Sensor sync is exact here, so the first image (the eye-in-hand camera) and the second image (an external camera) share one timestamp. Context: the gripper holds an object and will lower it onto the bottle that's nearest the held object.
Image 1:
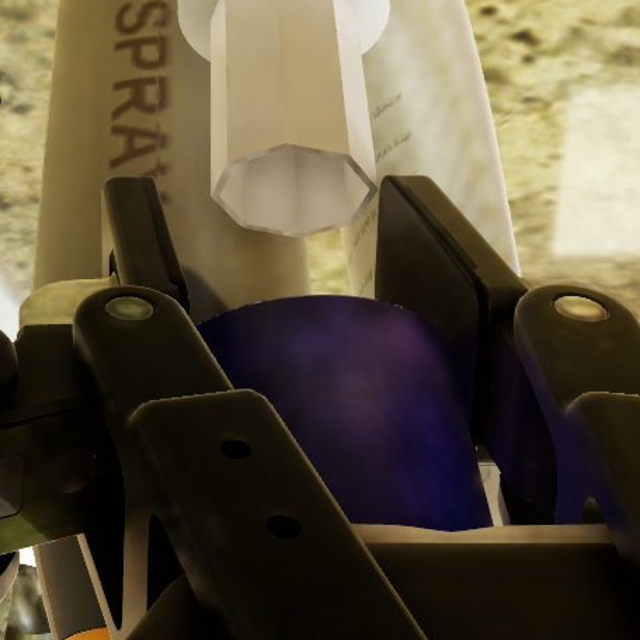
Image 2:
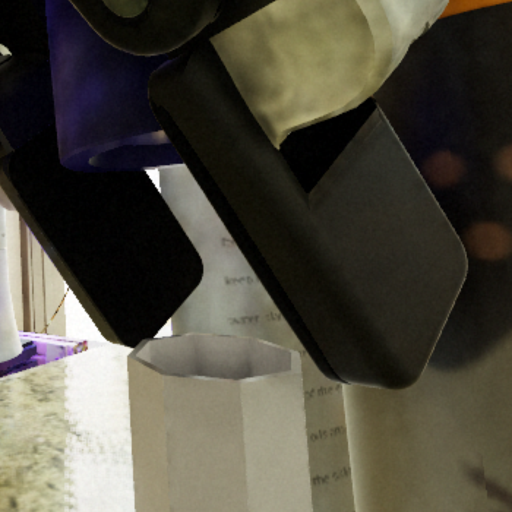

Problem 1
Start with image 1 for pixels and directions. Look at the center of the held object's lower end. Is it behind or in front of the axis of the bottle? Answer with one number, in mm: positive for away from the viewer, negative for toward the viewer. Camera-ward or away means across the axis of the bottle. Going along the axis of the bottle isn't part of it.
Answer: -3.8

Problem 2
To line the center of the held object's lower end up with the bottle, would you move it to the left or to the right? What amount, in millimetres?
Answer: 0.3 mm right

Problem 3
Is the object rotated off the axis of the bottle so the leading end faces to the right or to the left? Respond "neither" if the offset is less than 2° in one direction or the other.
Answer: Left

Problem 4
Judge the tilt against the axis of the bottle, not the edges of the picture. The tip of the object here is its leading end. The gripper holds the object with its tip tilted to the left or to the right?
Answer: The tip is tilted to the left.

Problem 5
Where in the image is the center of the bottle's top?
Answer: x=292, y=193

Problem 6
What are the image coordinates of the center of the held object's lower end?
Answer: x=301, y=365

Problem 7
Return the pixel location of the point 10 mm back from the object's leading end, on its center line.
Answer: x=315, y=444

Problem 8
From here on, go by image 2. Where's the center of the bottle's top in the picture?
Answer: x=212, y=353

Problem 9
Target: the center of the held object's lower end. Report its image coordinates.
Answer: x=185, y=150

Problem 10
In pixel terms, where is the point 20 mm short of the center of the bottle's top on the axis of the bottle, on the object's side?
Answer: x=203, y=211

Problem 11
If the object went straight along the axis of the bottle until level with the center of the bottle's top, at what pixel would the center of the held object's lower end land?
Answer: x=198, y=360

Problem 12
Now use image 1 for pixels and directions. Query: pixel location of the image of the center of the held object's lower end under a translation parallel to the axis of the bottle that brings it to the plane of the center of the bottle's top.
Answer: x=290, y=177

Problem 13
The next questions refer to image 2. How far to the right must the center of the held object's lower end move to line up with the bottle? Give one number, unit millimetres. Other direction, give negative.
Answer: 1.9
